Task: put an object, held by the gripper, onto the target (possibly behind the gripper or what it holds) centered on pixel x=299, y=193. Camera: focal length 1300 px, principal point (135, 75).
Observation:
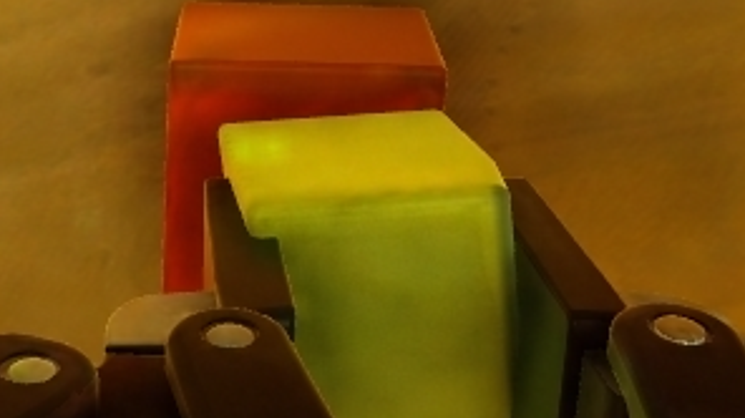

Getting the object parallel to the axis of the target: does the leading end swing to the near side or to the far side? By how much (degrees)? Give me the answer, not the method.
near side, 1°

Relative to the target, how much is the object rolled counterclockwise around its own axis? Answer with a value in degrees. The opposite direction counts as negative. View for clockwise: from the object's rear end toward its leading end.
9

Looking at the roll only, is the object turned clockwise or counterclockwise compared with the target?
counterclockwise

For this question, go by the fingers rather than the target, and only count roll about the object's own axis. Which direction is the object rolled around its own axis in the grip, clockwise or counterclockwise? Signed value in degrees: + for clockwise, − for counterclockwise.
-9

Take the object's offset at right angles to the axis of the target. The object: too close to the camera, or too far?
Too far

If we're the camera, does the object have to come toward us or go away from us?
toward us

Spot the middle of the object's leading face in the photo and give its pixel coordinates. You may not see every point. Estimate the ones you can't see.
(342, 228)

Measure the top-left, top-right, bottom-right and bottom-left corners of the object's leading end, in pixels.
(217, 123), (443, 97), (462, 330), (248, 350)

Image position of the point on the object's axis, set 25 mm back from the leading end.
(358, 320)

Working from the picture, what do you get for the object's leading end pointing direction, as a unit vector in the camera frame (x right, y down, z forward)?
[0.08, -0.31, 0.95]

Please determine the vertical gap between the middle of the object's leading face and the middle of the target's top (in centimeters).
0.33 cm

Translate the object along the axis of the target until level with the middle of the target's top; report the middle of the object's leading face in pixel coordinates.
(340, 217)

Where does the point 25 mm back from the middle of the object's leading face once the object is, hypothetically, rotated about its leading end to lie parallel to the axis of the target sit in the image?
(358, 323)

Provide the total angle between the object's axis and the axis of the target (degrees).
1°
